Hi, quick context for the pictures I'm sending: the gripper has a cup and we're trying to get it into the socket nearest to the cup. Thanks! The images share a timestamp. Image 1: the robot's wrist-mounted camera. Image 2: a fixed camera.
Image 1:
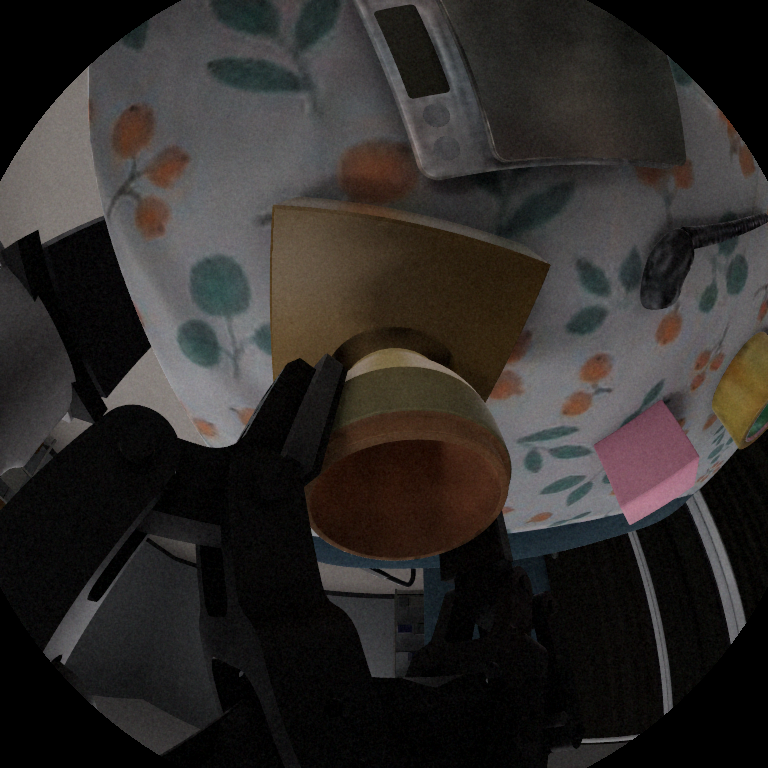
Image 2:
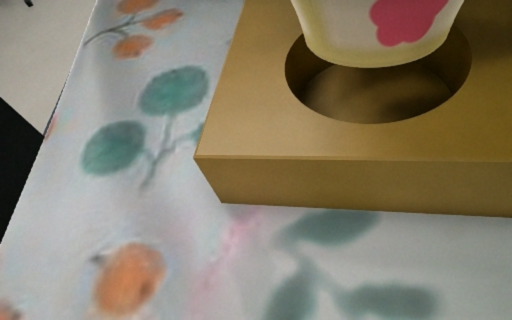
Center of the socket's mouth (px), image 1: [392, 386]
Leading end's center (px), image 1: [393, 395]
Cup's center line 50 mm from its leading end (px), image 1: [405, 495]
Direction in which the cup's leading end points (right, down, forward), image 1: [-0.03, -0.48, 0.88]
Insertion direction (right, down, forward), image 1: [0.03, -0.64, 0.76]
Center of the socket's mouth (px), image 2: [371, 56]
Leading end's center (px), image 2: [372, 34]
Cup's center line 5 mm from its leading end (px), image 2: [373, 18]
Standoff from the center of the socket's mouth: 7 mm
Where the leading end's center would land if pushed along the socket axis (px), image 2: [372, 53]
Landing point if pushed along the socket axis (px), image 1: [393, 383]
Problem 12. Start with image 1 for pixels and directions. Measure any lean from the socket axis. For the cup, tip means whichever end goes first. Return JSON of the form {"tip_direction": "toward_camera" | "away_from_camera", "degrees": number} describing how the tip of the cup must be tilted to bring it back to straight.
{"tip_direction": "toward_camera", "degrees": 11}
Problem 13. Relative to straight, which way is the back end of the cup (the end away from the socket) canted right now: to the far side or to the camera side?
Camera side
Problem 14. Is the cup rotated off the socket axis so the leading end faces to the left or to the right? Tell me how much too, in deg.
Left, 4°
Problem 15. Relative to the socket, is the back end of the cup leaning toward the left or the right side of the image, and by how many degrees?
Toward the right side, 4 degrees
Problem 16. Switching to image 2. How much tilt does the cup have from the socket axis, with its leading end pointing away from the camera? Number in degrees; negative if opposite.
-12
